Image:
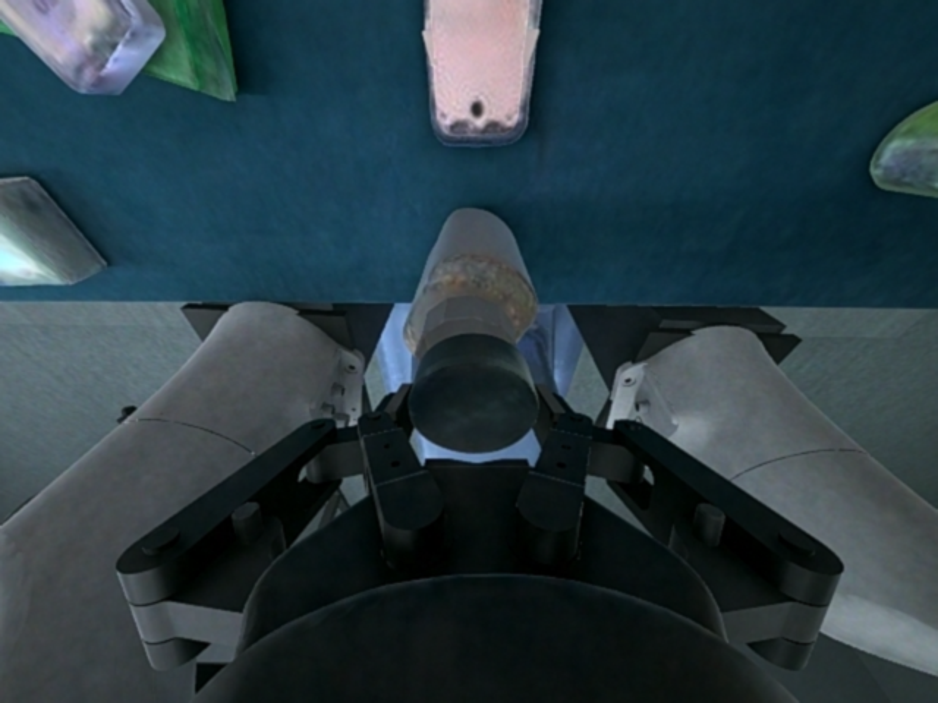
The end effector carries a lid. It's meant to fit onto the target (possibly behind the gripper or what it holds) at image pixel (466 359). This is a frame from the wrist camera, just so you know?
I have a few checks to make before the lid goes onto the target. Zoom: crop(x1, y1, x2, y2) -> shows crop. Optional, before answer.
crop(360, 260, 590, 490)
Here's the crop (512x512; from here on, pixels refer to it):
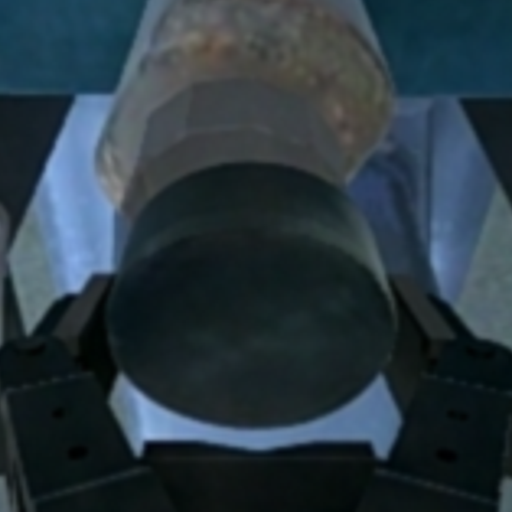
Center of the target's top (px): [236, 219]
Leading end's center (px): [250, 268]
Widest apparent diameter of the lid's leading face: 252 px
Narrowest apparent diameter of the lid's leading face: 193 px
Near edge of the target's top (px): [236, 121]
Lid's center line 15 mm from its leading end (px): [251, 312]
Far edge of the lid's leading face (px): [248, 355]
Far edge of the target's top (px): [236, 297]
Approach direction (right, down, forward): [0.01, -0.63, 0.78]
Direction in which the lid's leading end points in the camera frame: [0.01, -0.57, 0.82]
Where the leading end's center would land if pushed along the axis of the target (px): [250, 250]
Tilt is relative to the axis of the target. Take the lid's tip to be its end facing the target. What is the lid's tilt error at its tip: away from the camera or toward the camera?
The tip is off by 4° away from the camera.
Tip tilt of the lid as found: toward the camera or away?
As found, the tip is tilted 4° away from the camera.
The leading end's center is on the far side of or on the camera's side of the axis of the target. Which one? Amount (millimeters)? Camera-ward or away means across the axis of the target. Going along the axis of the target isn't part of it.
10 mm to the far side
